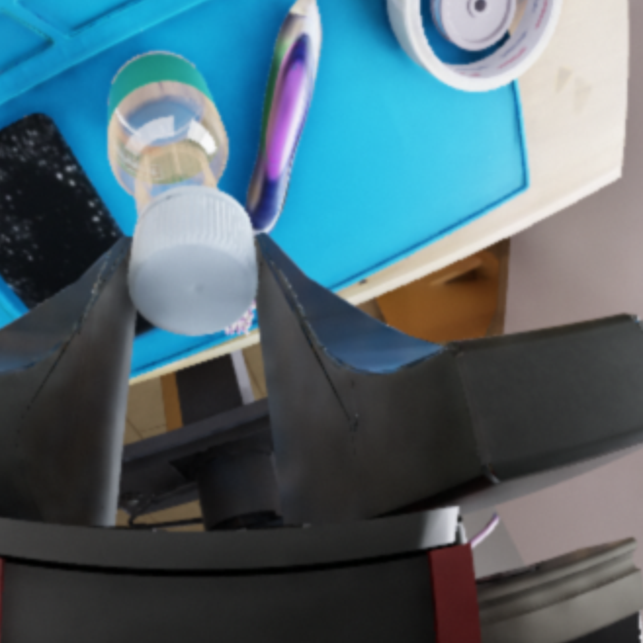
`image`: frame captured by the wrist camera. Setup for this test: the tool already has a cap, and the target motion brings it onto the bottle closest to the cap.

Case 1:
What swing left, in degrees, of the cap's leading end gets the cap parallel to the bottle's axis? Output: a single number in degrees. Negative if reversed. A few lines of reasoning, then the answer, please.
Leading end at [193, 236]
20 mm back along its center line: [192, 282]
If it were straight, that would be at [204, 283]
The difference has a component of 11.2 px left
At about 4.15 px/mm, that's 11.2 / 4.15 = 2.7 mm
Its tail end leans asin(2.7 / 20) = 8° that way, so its leading end points right
Answer: 8

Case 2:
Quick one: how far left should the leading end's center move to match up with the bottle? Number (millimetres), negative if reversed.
2.1

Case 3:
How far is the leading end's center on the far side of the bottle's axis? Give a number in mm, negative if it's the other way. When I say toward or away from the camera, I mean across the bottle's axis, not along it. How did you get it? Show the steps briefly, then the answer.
Leading end at [193, 236], bottle at [180, 210]
Gap along the axis ≈ 20.8 mm
Pushed straight on, it lands at [184, 196]
Its miss has a component of 13.1 px toward the camera
Scale that way ≈ 2.77 px/mm
Offset = 13.1 / 2.77 = 4.7 mm
Answer: -4.7

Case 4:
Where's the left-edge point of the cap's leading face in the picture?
[136, 243]
